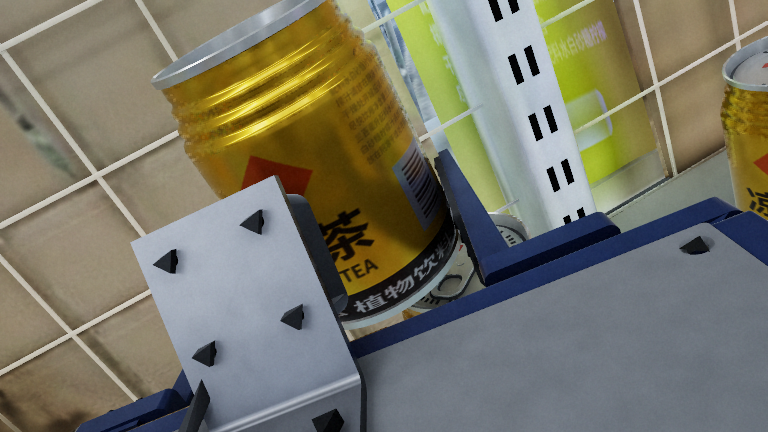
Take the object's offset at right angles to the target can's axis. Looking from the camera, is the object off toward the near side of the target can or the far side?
Near side
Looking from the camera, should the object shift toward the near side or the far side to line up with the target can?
Far side
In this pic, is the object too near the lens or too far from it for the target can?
Too near
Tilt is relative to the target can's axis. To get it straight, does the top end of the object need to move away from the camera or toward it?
Away
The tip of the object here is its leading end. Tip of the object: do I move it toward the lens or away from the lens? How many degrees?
Toward the lens, 2°
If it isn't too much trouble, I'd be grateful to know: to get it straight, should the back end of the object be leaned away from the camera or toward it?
Away
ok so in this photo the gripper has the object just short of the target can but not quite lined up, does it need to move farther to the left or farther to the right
farther to the right
